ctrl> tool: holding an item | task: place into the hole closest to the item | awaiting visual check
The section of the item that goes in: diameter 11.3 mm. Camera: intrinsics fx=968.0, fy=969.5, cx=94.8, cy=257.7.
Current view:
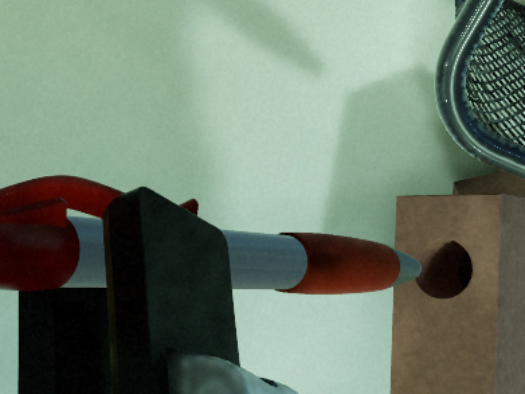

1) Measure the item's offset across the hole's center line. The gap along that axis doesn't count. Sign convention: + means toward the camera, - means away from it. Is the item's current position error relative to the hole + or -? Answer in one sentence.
The error is +.
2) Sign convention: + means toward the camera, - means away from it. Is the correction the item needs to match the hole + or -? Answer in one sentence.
The correction is -.
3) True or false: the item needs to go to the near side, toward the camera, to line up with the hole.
False
